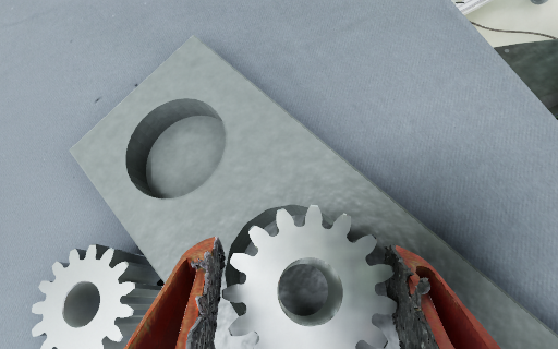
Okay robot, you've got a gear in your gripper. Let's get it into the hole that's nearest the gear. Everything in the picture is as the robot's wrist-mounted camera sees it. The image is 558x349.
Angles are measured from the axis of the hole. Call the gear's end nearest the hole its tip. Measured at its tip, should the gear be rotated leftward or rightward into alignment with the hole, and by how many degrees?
Rightward, 13.9°
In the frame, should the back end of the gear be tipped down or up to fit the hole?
up
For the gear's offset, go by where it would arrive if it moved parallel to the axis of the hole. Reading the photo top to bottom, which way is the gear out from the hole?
Toward the bottom
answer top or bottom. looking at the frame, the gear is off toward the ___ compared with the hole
bottom
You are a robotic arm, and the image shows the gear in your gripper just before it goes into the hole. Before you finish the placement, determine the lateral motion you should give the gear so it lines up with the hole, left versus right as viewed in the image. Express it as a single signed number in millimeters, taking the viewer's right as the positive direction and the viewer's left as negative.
-6.1 mm
